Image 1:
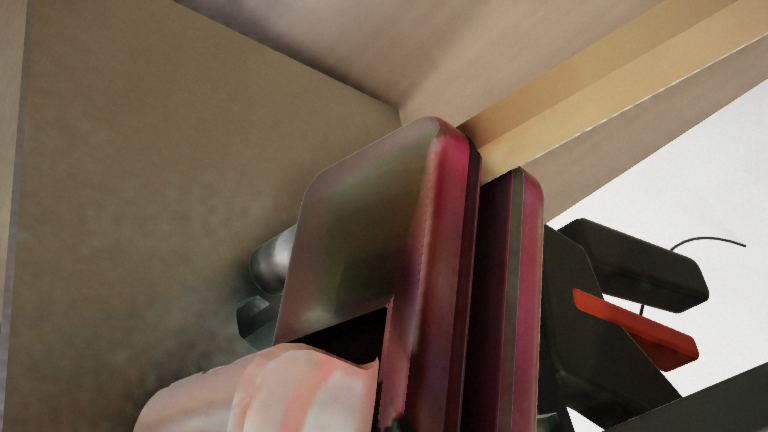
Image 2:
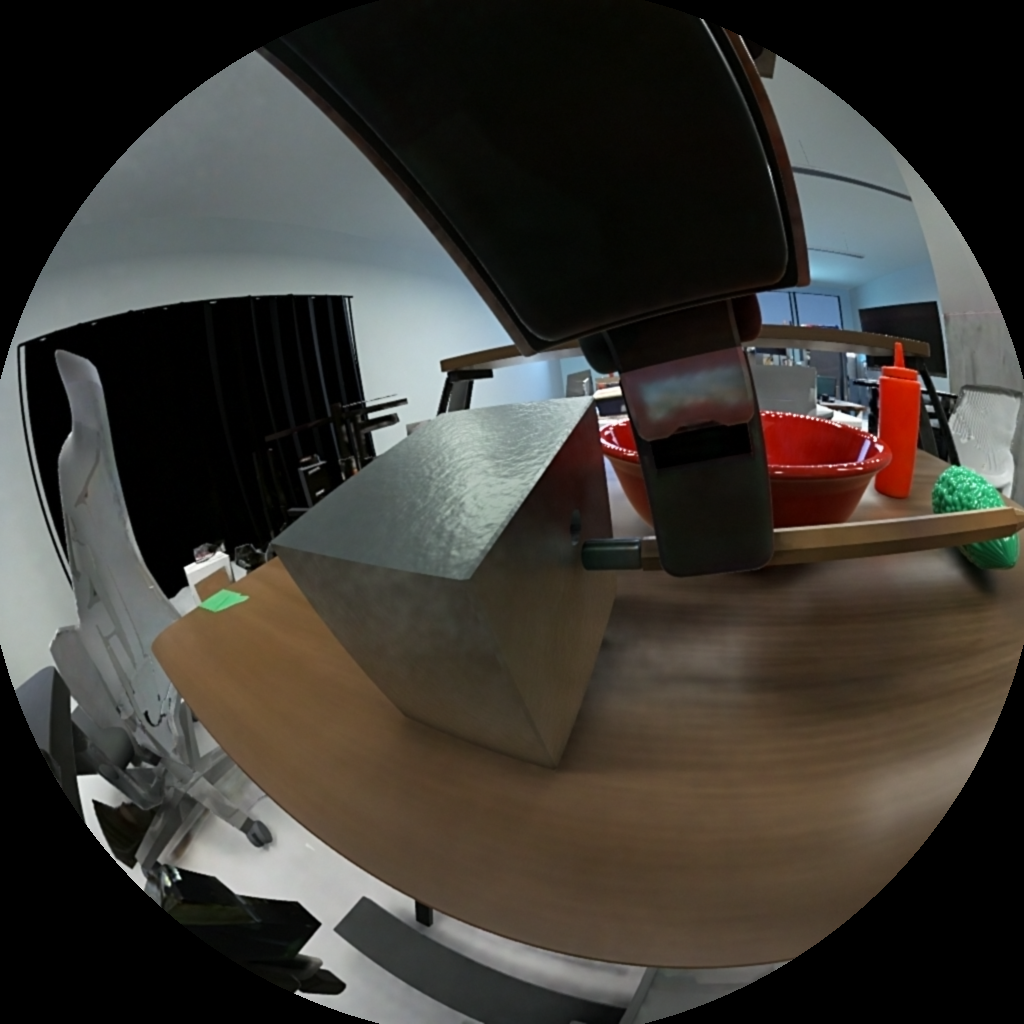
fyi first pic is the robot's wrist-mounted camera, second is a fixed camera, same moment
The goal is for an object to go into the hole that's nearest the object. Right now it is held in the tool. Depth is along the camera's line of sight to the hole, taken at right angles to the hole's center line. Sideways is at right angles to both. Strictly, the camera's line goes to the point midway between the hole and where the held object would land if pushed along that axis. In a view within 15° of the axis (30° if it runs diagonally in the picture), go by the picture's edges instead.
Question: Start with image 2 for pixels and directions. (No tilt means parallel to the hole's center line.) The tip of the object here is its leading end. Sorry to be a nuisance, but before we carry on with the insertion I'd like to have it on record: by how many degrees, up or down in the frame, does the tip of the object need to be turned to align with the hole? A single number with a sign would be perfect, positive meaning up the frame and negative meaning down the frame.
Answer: +5.1°
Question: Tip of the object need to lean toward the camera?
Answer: Yes
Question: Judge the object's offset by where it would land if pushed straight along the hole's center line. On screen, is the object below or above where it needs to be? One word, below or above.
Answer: below
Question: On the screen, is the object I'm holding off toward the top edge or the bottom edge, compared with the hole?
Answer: bottom
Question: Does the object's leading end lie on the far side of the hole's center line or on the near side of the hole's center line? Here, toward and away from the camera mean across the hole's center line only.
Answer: Far side
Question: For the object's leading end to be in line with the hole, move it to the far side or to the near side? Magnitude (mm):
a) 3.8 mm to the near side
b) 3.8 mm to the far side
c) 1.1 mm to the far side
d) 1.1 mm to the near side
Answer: a
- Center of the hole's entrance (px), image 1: x=261, y=324
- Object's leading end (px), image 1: x=267, y=272
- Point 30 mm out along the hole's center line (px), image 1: x=433, y=211
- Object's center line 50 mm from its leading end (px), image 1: x=591, y=88
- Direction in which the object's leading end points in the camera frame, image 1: [-0.68, 0.38, 0.63]
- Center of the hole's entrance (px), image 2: x=575, y=527
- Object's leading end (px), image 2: x=584, y=555
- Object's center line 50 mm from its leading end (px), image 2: x=817, y=543
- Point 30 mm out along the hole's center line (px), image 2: x=721, y=532
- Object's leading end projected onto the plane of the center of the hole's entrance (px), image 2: x=579, y=554
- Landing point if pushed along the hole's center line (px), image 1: x=262, y=276
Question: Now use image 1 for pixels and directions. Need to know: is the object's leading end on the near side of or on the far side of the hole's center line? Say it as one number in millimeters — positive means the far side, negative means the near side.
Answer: +5.0
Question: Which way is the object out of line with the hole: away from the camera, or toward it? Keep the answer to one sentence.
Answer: It is out of line away from the camera.
